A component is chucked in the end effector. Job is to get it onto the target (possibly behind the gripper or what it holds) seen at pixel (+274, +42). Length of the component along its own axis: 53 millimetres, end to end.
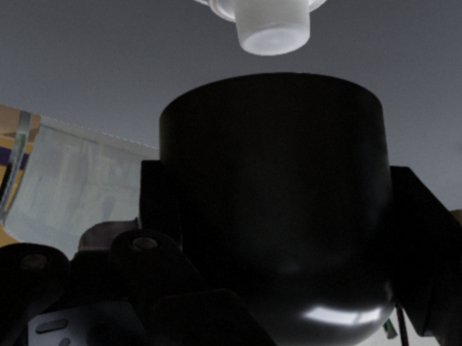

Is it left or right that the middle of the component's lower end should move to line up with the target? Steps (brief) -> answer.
Leading end at (267, 121), target at (274, 42)
Gap along the axis ≈ 22.1 mm
Pushed straight on, it lands at (259, 37)
Its miss has a component of 14.8 px left
Scale that way ≈ 4.06 px/mm
Offset = 14.8 / 4.06 = 3.6 mm
Answer: Right
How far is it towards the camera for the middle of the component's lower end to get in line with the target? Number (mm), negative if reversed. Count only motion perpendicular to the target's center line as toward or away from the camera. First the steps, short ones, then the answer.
Leading end at (267, 121), target at (274, 42)
Gap along the axis ≈ 22.1 mm
Pushed straight on, it lands at (259, 37)
Its miss has a component of 6.5 px closer to the camera
Scale that way ≈ 1.69 px/mm
Offset = 6.5 / 1.69 = 3.8 mm
Answer: -3.8
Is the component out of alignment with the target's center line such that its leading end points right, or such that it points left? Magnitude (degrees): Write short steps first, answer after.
Leading end at (267, 121)
50 mm back along its center line: (282, 339)
If it were straight, that would be at (290, 340)
The difference has a component of 7.8 px left
At about 4.78 px/mm, that's 7.8 / 4.78 = 1.6 mm
Its rear end leans asin(1.6 / 50) = 2° that way, so its leading end points right
Answer: Right, 2 degrees
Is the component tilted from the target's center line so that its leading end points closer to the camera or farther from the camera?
Farther
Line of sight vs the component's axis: 67 degrees
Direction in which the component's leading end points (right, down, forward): [0.02, -0.92, 0.40]
